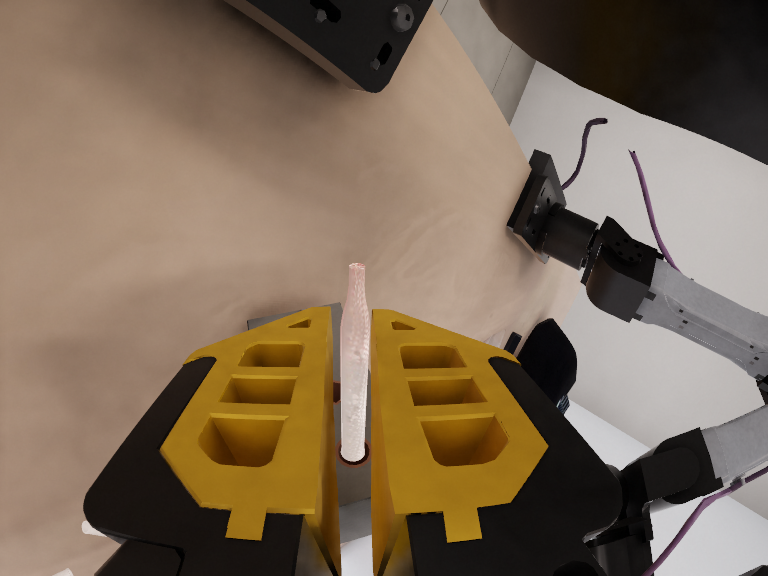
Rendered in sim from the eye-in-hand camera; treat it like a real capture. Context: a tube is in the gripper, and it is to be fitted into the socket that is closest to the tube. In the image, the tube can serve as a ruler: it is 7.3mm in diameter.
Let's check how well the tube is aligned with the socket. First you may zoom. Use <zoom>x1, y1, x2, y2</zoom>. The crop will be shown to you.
<zoom>230, 386, 420, 576</zoom>
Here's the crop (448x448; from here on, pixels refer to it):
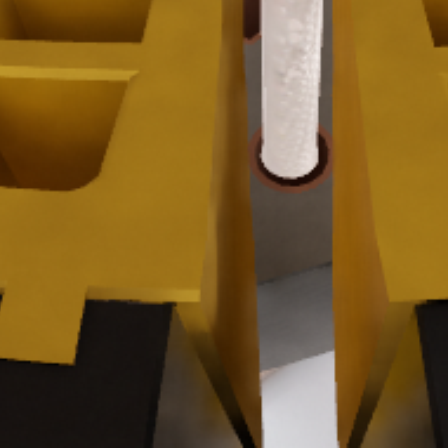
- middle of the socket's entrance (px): (291, 153)
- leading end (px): (289, 155)
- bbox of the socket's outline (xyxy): [254, 122, 329, 186]
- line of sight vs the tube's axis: 36.9°
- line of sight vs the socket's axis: 27.1°
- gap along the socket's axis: 14.6 mm
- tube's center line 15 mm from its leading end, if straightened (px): (288, 98)
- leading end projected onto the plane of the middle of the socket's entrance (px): (291, 200)
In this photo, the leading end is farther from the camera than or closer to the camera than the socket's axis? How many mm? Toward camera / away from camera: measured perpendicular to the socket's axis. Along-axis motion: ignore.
7.7 mm closer
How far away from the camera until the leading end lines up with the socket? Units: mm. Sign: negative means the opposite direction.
7.7
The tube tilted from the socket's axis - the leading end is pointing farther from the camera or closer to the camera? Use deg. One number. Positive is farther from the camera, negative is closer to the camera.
-9.9
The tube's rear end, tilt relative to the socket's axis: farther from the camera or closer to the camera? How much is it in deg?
9.9° farther
